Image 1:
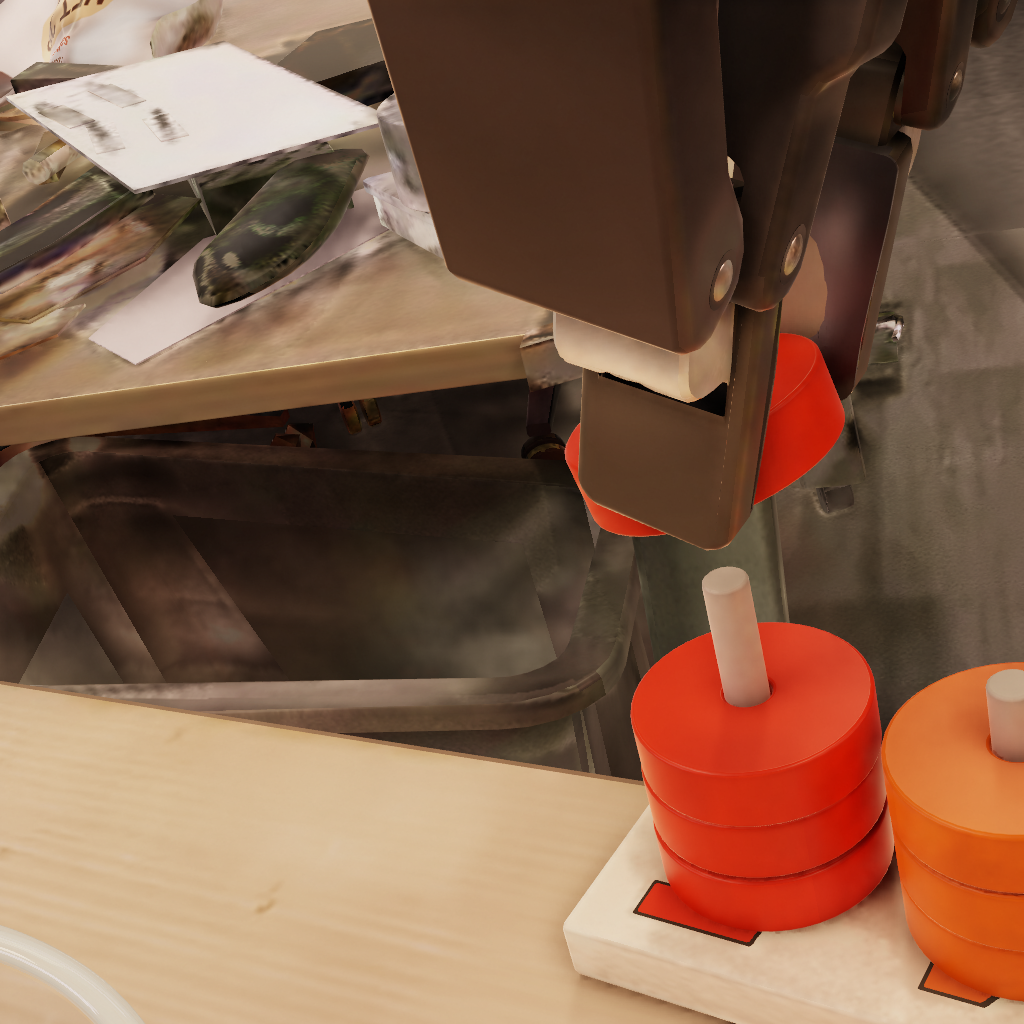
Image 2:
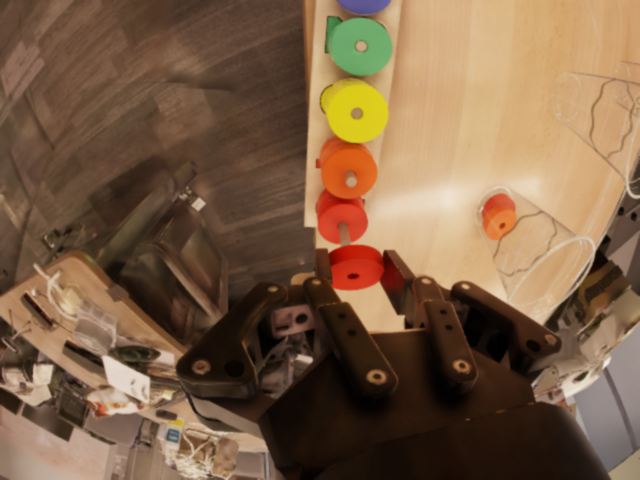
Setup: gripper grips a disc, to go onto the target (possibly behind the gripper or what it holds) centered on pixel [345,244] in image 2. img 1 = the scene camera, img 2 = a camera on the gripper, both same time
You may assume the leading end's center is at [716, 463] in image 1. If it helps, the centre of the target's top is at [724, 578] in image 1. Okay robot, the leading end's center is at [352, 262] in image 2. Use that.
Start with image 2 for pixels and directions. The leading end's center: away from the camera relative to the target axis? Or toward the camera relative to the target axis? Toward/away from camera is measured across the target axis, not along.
toward
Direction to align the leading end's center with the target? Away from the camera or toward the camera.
away
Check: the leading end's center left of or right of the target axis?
right
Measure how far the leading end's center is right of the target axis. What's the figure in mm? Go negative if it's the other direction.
+2.3
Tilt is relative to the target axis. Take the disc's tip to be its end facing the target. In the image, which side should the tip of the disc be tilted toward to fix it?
Left
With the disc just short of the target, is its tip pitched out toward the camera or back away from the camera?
Out toward the camera
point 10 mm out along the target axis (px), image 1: [712, 520]
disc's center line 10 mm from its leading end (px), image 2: [354, 276]
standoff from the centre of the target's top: 20.6 mm
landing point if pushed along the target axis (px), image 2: [348, 240]
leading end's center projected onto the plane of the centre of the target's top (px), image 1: [740, 587]
